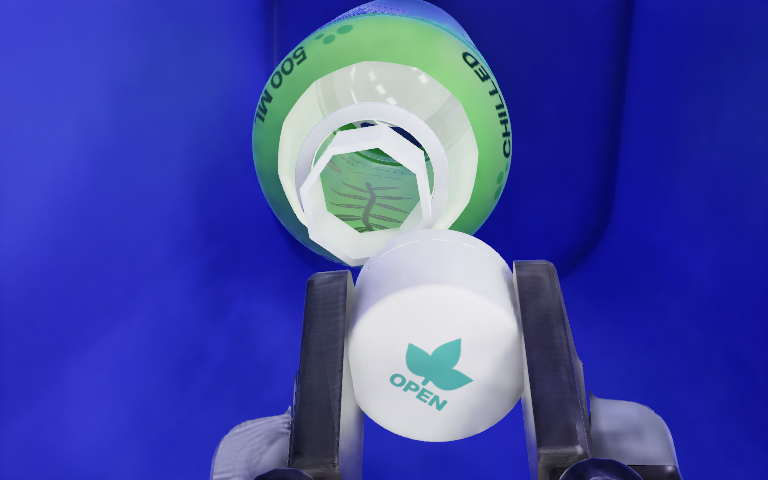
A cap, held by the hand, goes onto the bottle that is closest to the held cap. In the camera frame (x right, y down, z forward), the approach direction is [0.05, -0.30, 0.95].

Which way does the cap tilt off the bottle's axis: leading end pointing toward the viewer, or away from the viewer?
Toward

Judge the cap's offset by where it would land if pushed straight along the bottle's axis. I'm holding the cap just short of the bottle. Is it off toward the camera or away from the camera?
It's off away from the camera.

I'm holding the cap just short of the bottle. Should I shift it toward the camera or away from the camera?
I should shift it toward the camera.

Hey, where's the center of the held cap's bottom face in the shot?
[435, 303]

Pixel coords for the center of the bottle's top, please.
[365, 204]

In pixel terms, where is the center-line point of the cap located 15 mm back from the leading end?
[435, 348]

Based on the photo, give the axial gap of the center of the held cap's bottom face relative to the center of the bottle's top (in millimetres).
8.7

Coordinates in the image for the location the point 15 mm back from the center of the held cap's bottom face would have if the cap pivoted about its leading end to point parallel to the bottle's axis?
[436, 338]

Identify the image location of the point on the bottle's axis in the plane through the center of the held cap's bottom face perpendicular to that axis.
[361, 217]

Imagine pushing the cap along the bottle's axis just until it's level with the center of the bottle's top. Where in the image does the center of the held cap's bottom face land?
[434, 286]
